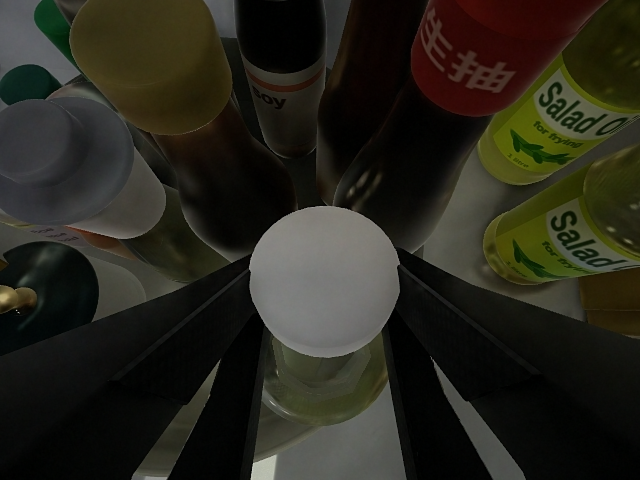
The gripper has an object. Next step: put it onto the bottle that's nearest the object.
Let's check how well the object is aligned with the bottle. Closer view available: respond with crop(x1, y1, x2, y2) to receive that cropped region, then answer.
crop(120, 110, 460, 450)
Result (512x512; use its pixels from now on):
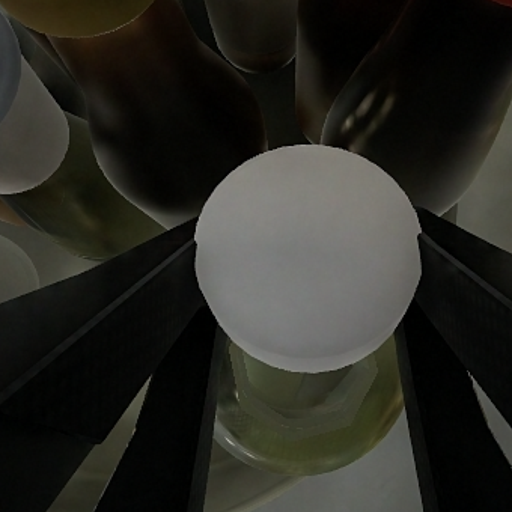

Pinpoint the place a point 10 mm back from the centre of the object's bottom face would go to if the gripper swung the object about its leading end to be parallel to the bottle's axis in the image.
(311, 259)

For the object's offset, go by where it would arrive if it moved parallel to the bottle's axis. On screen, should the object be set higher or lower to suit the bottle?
lower

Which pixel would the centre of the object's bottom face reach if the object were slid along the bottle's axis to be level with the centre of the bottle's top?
(306, 276)

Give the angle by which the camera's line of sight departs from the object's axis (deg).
23°

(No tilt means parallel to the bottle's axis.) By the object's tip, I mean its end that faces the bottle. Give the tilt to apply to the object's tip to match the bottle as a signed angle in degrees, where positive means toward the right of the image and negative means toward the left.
-2°

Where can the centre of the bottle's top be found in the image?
(303, 359)

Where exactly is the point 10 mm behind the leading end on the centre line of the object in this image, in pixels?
(308, 239)

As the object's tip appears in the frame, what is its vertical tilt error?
Tip tilted down

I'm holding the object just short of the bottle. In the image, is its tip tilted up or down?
Down

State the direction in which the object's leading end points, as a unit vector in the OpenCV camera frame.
[0.02, 0.52, 0.85]

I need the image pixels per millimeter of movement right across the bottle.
5.8

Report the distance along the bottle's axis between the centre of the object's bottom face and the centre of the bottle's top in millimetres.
Can't tell exactly from nearly end-on: roughly 10 to 21 mm. A side view would help.

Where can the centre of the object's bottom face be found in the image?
(308, 268)

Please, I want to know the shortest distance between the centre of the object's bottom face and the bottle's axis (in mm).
14.3 mm
